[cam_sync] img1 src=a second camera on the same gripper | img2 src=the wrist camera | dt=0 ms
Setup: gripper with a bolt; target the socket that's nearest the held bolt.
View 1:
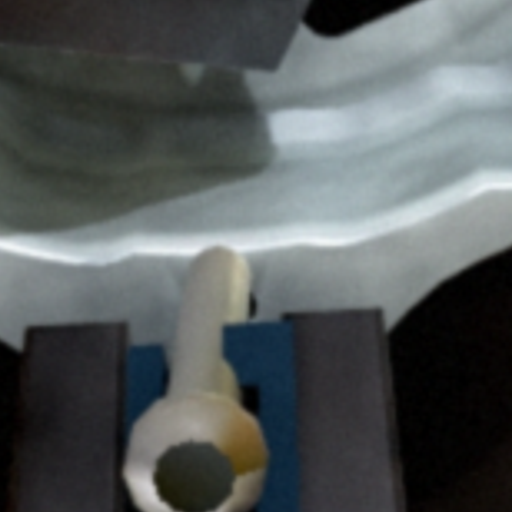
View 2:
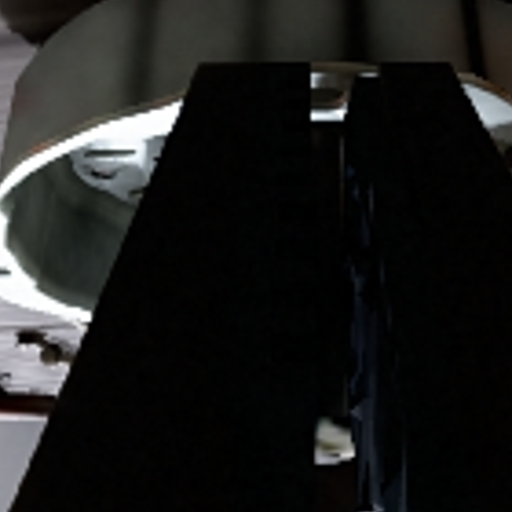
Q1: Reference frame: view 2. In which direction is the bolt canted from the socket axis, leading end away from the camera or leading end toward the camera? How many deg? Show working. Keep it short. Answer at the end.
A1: Leading end at (320, 134)
30 mm back along its center line: (323, 455)
If it were straight, that would be at (325, 456)
The difference has a component of 1.1 px toward the camera
At about 1.87 px/mm, that's 1.1 / 1.87 = 0.6 mm
Its rear end leans asin(0.6 / 30) = 1° that way, so its leading end points away from the camera
Final answer: Away, 1°
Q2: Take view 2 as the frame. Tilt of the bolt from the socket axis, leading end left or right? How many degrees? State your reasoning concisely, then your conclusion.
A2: Leading end at (320, 134)
30 mm back along its center line: (323, 455)
If it were straight, that would be at (325, 456)
The difference has a component of 2.1 px left
At about 12.27 px/mm, that's 2.1 / 12.27 = 0.2 mm
Its rear end leans asin(0.2 / 30) = 0° that way
Final answer: 0°
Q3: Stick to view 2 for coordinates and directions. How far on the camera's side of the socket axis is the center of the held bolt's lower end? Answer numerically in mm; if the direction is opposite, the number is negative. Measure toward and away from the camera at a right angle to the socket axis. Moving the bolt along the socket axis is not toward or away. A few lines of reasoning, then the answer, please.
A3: View 2: leading end at (320, 134), socket at (322, 99)
View 1: leading end at (219, 272), socket at (221, 307)
Let g be the gap along the axis, d the offset away from view 2's camera, and s the offset to the right in view 2
s ≈ -0.2 mm
In view 2 it looks 3.3 mm out along the axis: 0.86 g + 0.51 d = 3.3
In view 1 it looks -2.2 mm out along the axis: 0.34 g - 0.92 d + 0.21 s = -2.2
Solving: g = 2.0 mm, d = 3.1 mm
Final answer: -3.1
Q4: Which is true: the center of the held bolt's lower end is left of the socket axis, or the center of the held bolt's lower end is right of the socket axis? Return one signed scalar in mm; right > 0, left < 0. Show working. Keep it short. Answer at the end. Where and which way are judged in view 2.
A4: Leading end at (320, 134), socket at (322, 99)
Gap along the axis ≈ 2.0 mm
Pushed straight in, it lands at (320, 116)
Its miss has a component of 2.6 px left
Scale that way ≈ 10.43 px/mm
Offset = 2.6 / 10.43 = 0.2 mm
Final answer: -0.2
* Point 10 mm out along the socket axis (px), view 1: (213, 363)
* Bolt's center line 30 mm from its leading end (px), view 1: (194, 476)
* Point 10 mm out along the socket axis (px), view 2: (324, 196)
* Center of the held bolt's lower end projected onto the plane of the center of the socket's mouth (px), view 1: (220, 262)
